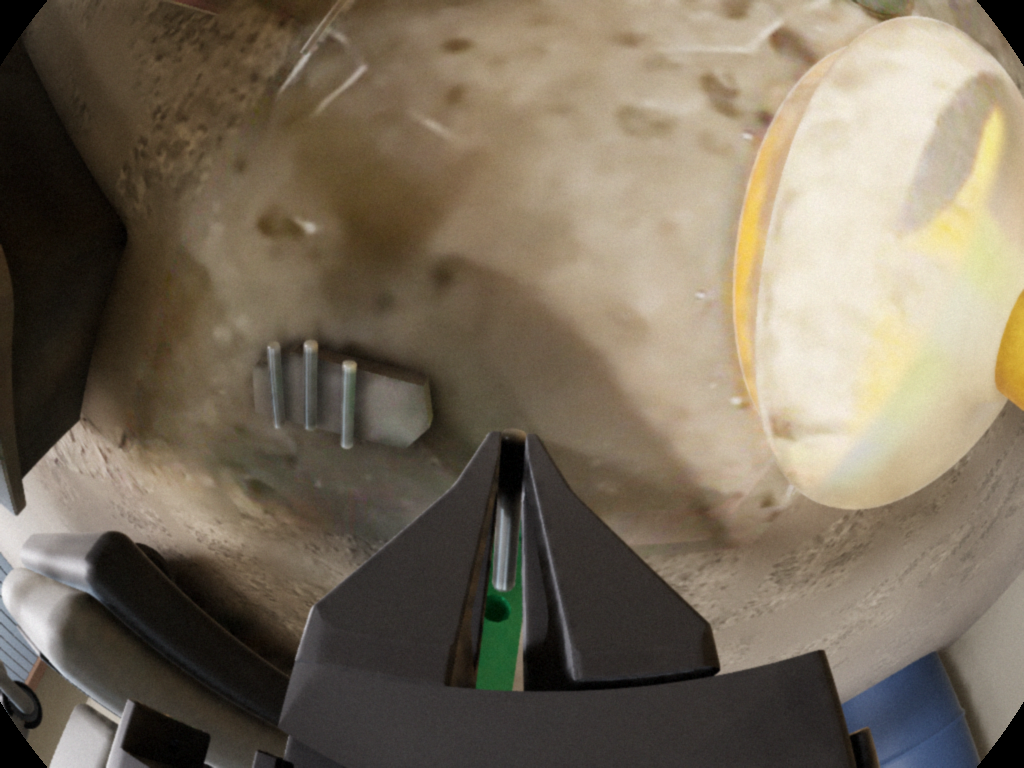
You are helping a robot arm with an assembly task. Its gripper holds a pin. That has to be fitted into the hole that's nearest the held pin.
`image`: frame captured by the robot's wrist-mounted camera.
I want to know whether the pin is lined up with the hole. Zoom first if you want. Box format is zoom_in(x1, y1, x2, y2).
zoom_in(420, 480, 580, 640)
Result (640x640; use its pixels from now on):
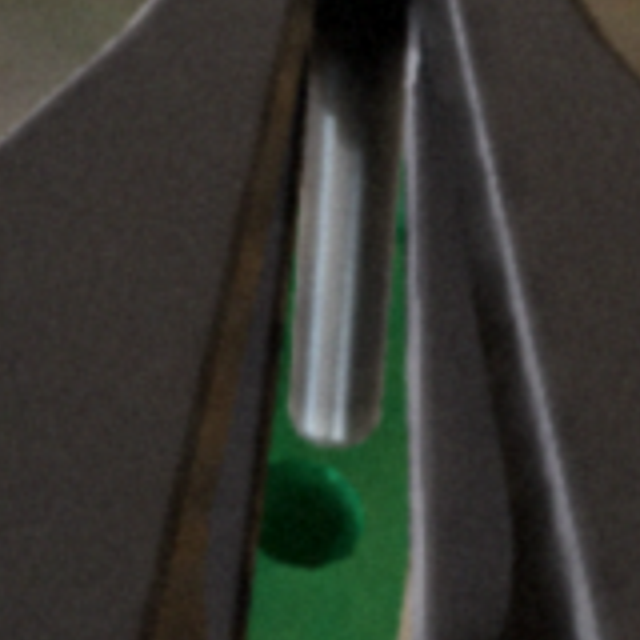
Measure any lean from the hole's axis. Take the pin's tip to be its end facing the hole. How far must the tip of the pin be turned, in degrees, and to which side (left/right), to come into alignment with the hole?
15 degrees, left
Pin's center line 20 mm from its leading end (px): (347, 226)
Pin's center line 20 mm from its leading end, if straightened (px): (394, 291)
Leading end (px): (333, 429)
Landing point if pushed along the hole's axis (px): (295, 513)
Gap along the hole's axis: 15.2 mm
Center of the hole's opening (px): (301, 512)
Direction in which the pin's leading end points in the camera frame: [-0.06, 0.98, 0.17]
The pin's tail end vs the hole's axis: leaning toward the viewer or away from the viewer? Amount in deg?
16° away
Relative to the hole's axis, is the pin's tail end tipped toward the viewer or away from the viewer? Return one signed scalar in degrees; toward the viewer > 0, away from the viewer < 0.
-16
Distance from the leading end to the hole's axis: 0.6 mm
